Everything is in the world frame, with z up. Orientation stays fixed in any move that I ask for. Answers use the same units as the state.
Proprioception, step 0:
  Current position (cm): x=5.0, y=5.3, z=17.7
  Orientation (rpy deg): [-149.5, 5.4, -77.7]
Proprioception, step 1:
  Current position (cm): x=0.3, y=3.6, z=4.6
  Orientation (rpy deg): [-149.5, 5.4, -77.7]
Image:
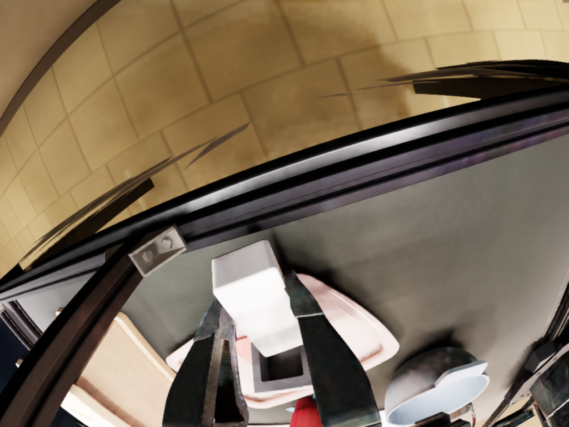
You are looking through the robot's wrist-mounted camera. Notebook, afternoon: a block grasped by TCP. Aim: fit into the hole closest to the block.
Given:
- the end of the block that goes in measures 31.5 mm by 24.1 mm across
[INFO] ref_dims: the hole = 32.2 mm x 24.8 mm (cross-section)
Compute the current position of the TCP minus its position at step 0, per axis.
x=-4.7, y=-1.7, z=-13.1
